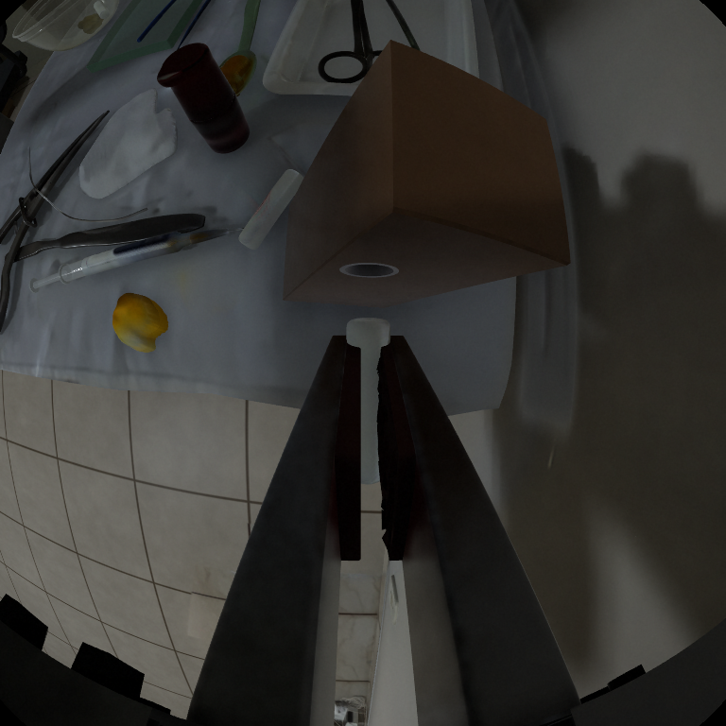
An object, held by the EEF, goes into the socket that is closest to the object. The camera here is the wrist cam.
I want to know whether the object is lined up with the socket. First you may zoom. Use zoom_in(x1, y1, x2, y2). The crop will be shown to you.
zoom_in(270, 180, 540, 450)
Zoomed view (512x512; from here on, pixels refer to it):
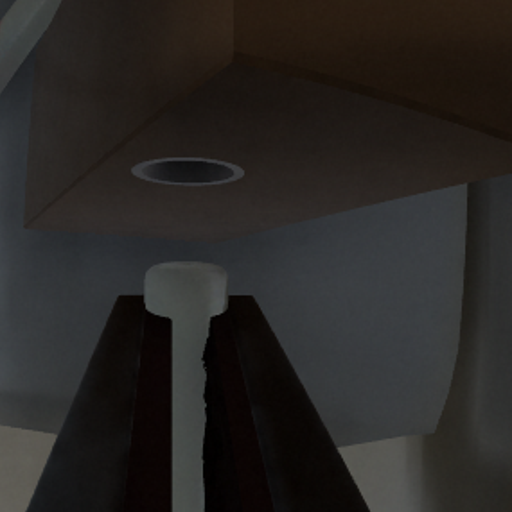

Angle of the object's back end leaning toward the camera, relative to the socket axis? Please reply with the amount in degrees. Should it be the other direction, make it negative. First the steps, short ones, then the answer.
If it were straight, the object would be seen about 84° from end-on
It's seen about 96° from end-on
Its back end leans 96 - 84 = 12° away from the camera, so its leading end points toward the camera
So: -12

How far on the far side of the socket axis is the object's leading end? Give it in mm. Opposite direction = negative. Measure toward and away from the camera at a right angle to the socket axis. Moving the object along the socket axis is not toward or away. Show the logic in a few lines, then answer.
Leading end at (186, 264), socket at (188, 172)
Gap along the axis ≈ 11.5 mm
Pushed straight in, it lands at (188, 168)
Its miss has a component of 4.2 px toward the camera
Scale that way ≈ 2.07 px/mm
Offset = 4.2 / 2.07 = 2.0 mm
So: -2.0
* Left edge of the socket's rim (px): (141, 171)
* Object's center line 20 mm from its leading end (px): (185, 427)
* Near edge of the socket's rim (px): (188, 160)
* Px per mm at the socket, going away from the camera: 2.0
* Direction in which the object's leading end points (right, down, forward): [0.00, -0.97, -0.23]
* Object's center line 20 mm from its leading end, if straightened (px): (182, 436)
